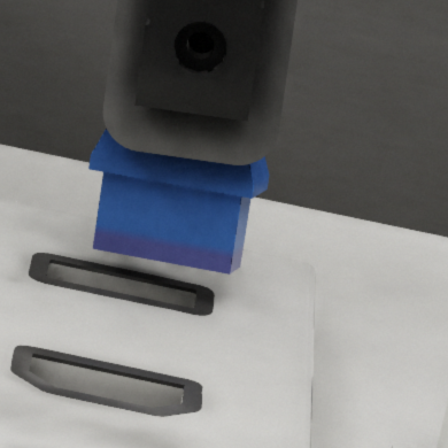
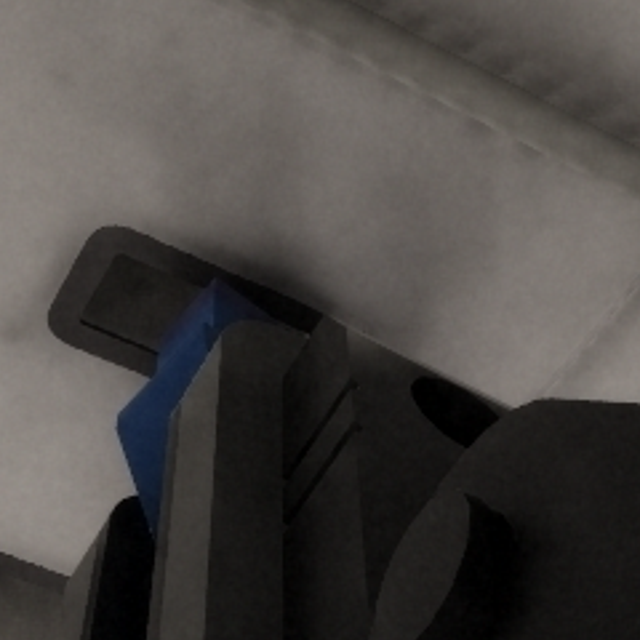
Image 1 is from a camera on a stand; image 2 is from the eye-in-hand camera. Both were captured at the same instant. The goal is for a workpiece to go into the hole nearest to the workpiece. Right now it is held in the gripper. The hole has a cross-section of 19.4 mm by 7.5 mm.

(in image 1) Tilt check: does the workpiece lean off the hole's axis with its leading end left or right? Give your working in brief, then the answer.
Leading end at (166, 258)
10 mm back along its center line: (177, 181)
If it were straight, that would be at (182, 184)
The difference has a component of 4.9 px left
At about 7.89 px/mm, that's 4.9 / 7.89 = 0.6 mm
Its tail end leans asin(0.6 / 10) = 3° that way, so its leading end points right
=> Right

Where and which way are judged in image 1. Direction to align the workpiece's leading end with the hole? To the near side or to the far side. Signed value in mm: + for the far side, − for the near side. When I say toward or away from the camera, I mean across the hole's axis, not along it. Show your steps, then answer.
Image 1: leading end at (166, 258), hole at (121, 283)
Image 2: leading end at (285, 376), hole at (214, 337)
Let g be the gap along the axis, d the offset away from image 1's camera, and s the offset to the right in image 1
s ≈ 4.9 mm
In image 1 it looks 4.4 mm out along the axis: 0.95 g + 0.33 d = 4.4
In image 2 it looks 2.5 mm out along the axis: 0.63 g - 0.71 d + 0.32 s = 2.5
Solving: g = 3.9 mm, d = 2.1 mm
=> -2.1

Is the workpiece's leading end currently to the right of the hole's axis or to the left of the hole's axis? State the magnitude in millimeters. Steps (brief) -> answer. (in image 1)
Leading end at (166, 258), hole at (121, 283)
Gap along the axis ≈ 3.9 mm
Pushed straight in, it lands at (160, 286)
Its miss has a component of 38.2 px right
Scale that way ≈ 7.86 px/mm
Offset = 38.2 / 7.86 = 4.9 mm
=> 4.9 mm right

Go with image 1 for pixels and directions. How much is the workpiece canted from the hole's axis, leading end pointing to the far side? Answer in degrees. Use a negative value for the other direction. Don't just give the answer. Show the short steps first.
Leading end at (166, 258)
10 mm back along its center line: (177, 181)
If it were straight, that would be at (182, 184)
The difference has a component of 3.4 px to the far side
At about 2.36 px/mm, that's 3.4 / 2.36 = 1.4 mm
Its tail end leans asin(1.4 / 10) = 8° that way, so its leading end points to the near side
=> -8

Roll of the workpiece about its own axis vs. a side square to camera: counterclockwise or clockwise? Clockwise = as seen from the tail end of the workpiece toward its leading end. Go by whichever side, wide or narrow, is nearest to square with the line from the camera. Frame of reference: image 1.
Clockwise

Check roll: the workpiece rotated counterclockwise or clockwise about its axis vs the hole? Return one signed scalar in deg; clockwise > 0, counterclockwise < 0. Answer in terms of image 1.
+11

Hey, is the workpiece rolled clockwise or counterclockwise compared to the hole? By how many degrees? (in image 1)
11° clockwise
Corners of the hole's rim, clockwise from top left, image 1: (49, 258), (197, 289), (195, 308), (45, 277)
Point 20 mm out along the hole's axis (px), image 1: (152, 136)
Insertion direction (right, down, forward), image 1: [-0.18, 0.94, 0.28]
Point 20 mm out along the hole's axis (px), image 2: (201, 528)
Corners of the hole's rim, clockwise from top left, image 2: (117, 250), (352, 352), (304, 417), (75, 322)
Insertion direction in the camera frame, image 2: [0.02, -0.68, 0.73]
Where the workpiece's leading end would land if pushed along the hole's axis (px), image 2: (285, 343)

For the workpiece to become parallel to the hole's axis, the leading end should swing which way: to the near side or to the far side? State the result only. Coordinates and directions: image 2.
Near side

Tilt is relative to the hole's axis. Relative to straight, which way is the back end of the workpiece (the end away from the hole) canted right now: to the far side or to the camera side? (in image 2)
Camera side
